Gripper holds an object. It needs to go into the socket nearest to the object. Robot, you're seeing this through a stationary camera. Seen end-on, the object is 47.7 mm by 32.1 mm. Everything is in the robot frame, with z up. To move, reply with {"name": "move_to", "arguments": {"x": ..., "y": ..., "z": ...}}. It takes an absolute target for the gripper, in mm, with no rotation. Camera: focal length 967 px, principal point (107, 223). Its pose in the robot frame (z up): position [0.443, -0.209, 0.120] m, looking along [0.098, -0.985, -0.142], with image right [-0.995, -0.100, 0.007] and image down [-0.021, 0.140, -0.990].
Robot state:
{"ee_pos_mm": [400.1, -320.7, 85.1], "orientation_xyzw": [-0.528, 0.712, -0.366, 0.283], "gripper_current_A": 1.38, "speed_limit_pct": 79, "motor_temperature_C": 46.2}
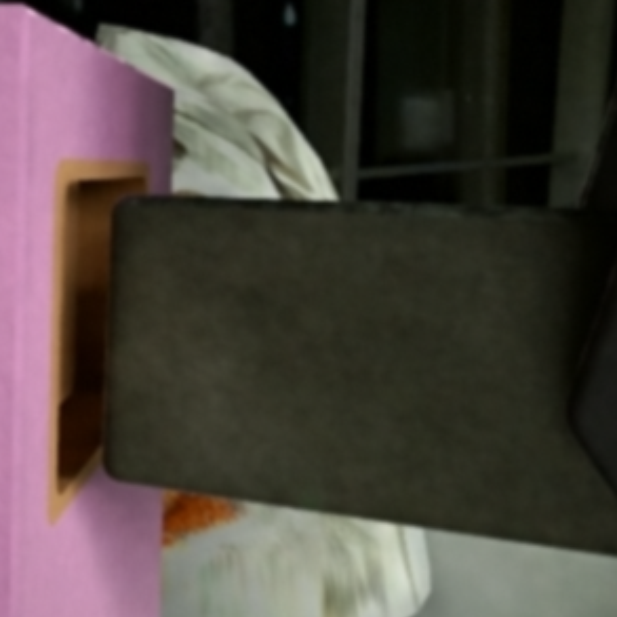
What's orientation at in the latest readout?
[-0.528, 0.712, -0.366, 0.283]

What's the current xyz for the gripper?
[400.1, -320.7, 85.1]
